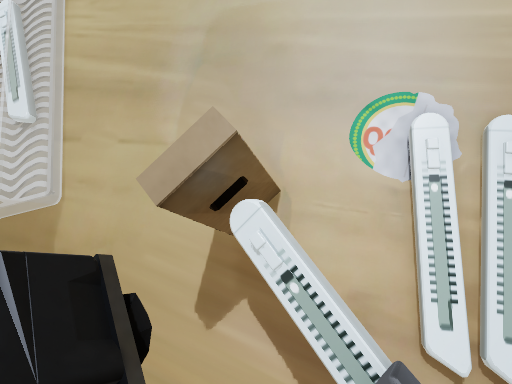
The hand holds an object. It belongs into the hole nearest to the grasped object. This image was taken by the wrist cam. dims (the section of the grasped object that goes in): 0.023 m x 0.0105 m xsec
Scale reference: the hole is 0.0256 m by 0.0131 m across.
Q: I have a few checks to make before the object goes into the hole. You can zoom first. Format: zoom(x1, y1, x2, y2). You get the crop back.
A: zoom(140, 130, 370, 360)
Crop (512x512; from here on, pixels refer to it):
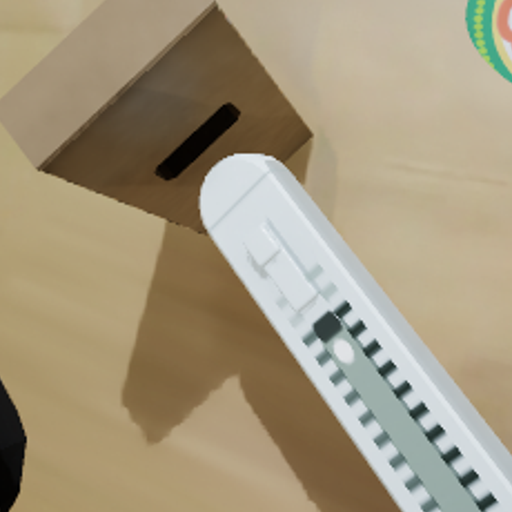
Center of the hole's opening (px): [198, 142]
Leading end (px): [222, 166]
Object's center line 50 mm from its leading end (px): [352, 343]
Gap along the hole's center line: 10.8 mm
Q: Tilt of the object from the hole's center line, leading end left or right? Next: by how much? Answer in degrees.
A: Right, 5 degrees
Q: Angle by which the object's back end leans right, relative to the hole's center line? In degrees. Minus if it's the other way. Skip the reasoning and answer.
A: -5
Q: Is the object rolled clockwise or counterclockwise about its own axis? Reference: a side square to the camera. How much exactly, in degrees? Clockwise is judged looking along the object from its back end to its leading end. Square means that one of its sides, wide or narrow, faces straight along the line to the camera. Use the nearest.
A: Counterclockwise, 24 degrees
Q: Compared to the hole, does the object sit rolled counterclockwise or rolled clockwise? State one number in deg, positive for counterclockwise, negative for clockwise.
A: 18
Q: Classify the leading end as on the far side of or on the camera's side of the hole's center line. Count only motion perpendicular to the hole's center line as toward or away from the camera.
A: Camera's side
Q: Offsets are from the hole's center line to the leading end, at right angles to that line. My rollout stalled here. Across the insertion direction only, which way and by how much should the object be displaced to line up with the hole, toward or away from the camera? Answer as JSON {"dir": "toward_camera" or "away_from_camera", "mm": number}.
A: {"dir": "away_from_camera", "mm": 4.9}
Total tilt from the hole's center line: 5 degrees
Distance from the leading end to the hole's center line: 5.0 mm
